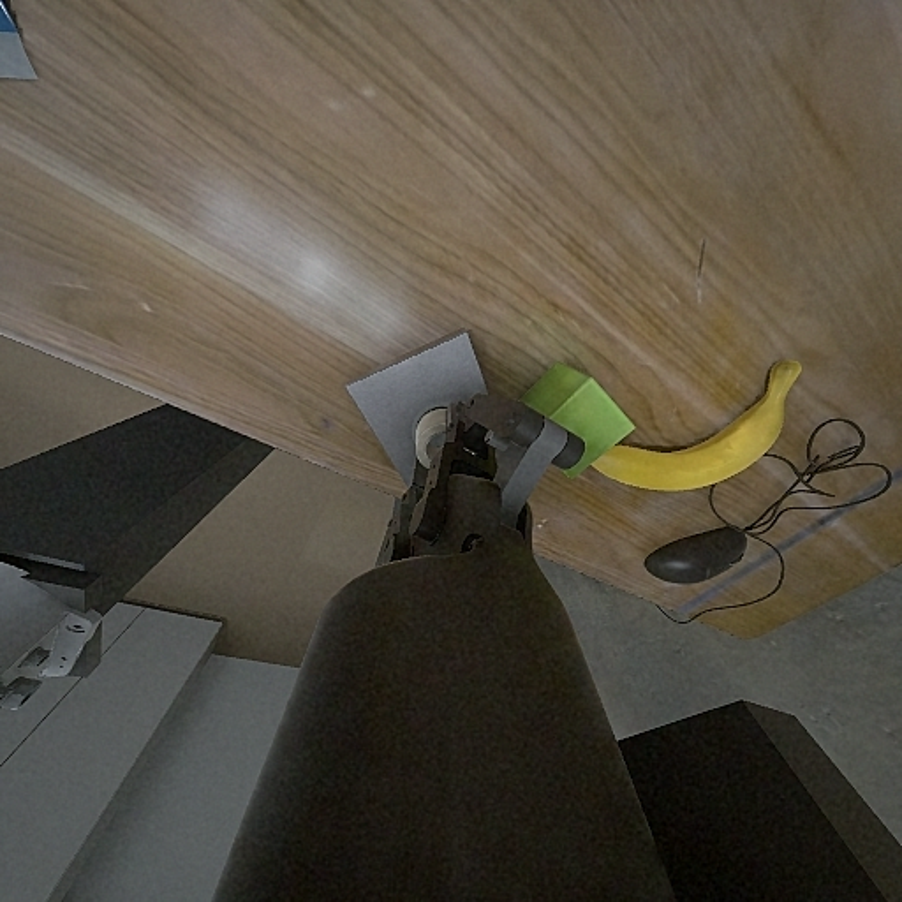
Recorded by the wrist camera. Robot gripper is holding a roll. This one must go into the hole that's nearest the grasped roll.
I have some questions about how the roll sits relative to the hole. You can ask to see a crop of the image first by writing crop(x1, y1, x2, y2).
crop(360, 310, 540, 490)
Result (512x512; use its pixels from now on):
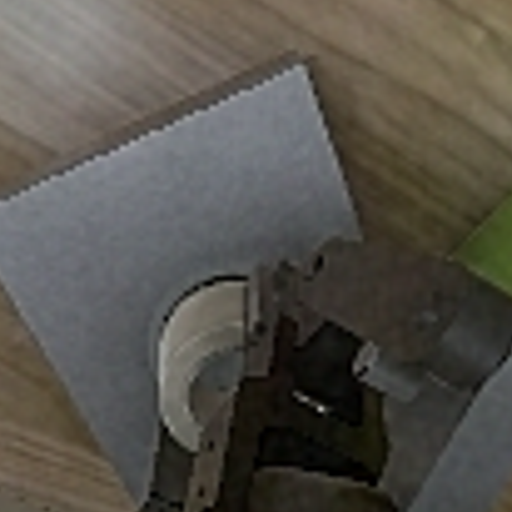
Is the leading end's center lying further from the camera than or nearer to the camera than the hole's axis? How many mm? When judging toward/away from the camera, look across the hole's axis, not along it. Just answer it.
Nearer, 1.9 mm
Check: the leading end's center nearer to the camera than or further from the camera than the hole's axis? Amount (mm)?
Nearer, 1.9 mm
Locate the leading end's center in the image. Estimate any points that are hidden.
(236, 349)
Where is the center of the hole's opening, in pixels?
(236, 346)
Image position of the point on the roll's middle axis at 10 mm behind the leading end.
(239, 369)
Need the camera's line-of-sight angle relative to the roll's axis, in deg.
30°
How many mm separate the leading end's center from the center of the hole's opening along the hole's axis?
Can't tell exactly at this size: about 1 to 22 mm. A closer look would help.
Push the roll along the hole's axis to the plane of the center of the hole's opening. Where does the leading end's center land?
(235, 340)
